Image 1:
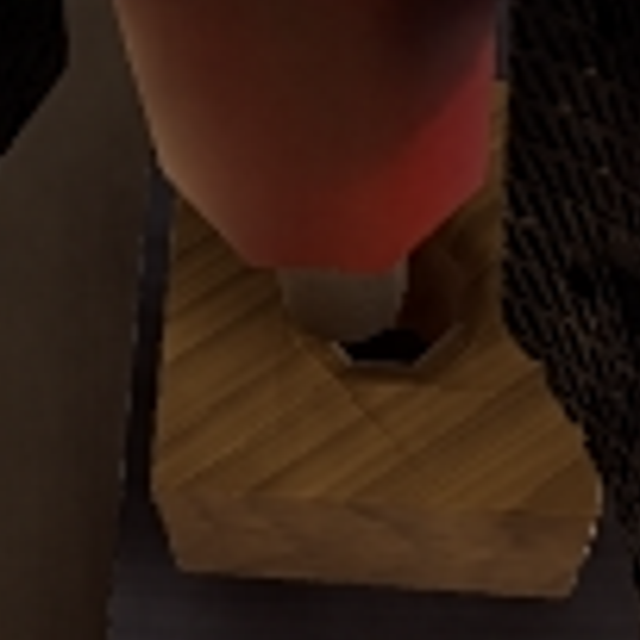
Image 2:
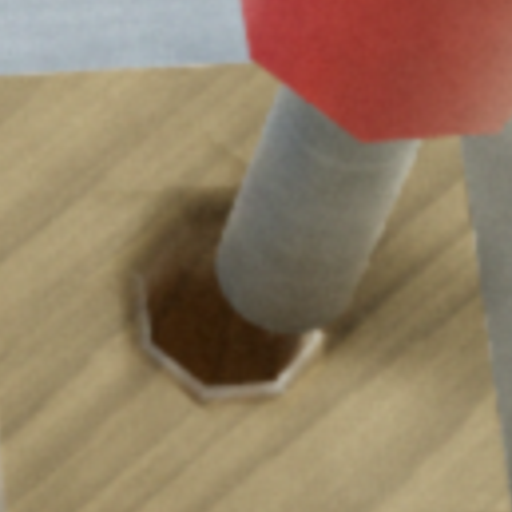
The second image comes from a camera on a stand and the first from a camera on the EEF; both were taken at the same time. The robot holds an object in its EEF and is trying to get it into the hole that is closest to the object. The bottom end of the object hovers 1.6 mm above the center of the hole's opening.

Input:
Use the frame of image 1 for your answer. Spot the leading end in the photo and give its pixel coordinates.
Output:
[343, 284]

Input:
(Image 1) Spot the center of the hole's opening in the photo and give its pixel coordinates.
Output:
[386, 283]

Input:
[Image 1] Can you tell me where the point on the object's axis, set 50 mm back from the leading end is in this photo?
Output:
[320, 64]

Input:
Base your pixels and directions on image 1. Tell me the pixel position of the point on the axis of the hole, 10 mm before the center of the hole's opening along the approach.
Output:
[386, 246]

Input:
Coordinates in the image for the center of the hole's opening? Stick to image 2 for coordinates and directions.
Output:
[235, 294]

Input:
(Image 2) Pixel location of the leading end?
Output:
[285, 271]

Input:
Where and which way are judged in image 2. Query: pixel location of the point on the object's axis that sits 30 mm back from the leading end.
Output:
[370, 66]

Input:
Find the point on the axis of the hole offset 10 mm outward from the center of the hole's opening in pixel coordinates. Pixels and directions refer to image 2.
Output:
[258, 232]

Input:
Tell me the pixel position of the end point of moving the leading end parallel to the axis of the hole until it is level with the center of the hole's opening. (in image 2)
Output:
[281, 281]

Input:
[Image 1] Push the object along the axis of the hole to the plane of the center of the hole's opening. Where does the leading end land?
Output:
[343, 290]

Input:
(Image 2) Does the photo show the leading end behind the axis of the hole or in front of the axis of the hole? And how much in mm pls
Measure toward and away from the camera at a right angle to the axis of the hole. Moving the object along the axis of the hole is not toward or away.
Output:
Behind, 1.9 mm

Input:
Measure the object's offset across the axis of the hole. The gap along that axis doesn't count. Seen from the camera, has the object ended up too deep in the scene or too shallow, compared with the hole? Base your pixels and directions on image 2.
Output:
Too deep

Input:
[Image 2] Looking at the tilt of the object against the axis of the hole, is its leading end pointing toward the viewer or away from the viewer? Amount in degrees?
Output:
Toward, 1°

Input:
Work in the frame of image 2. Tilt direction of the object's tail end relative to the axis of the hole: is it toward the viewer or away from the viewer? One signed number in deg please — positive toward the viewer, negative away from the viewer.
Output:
-1

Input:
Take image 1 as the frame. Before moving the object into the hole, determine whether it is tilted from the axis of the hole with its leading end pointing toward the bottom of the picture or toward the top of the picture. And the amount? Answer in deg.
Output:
Up, 1°
